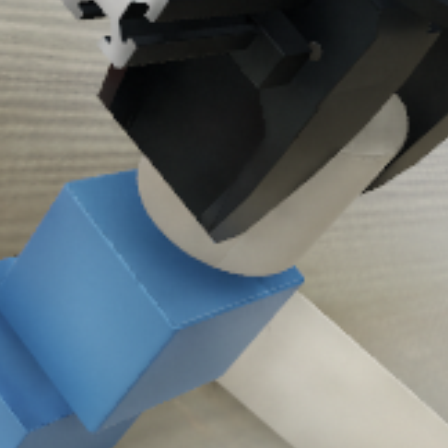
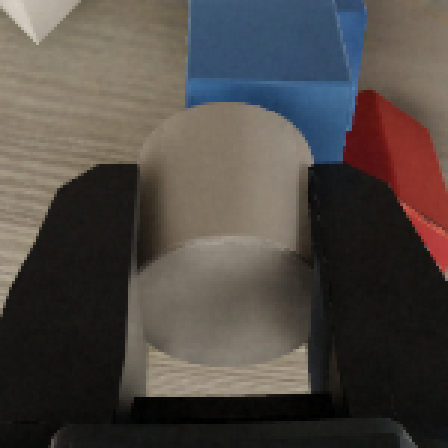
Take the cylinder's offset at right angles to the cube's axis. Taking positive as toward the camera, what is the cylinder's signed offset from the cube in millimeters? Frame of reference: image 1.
-6.9 mm

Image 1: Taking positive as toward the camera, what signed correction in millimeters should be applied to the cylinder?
+6.9 mm

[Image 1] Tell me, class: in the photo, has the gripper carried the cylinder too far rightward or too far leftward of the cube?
It has carried it too far rightward.

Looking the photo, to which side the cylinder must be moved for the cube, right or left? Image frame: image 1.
Left
